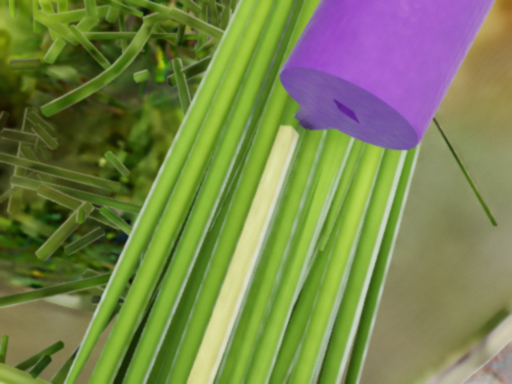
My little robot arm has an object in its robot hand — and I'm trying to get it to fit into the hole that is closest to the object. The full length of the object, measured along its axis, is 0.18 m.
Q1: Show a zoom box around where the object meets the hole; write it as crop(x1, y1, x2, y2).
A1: crop(160, 50, 420, 310)
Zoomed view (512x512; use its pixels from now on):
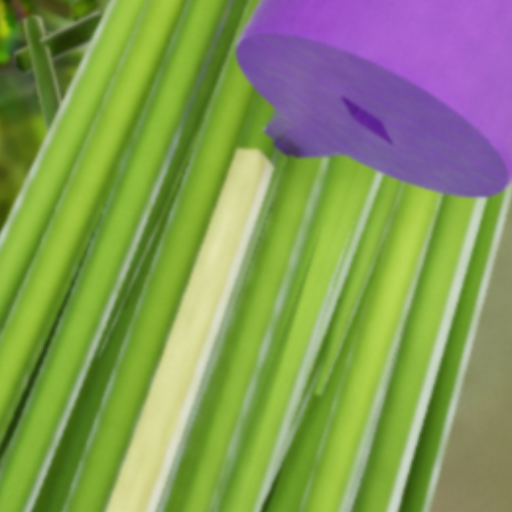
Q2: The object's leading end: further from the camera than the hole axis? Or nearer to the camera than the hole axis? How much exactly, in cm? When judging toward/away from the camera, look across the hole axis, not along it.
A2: Further, 0.54 cm
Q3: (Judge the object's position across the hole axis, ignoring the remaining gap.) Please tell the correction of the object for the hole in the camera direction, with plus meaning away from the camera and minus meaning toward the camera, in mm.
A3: -5.4 mm
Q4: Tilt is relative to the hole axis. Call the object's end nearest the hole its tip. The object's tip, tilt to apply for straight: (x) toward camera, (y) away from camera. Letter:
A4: x
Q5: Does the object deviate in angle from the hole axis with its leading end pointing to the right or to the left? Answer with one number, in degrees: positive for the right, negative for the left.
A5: -7.9
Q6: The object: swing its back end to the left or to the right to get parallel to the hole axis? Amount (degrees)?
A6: Left, 7.9°
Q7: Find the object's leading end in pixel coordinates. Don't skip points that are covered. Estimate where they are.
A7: [259, 149]
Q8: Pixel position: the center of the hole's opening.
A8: [367, 120]
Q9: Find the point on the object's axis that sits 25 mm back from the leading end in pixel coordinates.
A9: [154, 422]
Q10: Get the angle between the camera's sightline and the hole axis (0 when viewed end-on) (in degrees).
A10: 72.2°
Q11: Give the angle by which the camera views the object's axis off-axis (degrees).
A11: 74.6°
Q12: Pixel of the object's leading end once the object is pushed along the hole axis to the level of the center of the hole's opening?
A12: [287, 99]
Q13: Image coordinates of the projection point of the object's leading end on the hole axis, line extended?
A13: [338, 174]
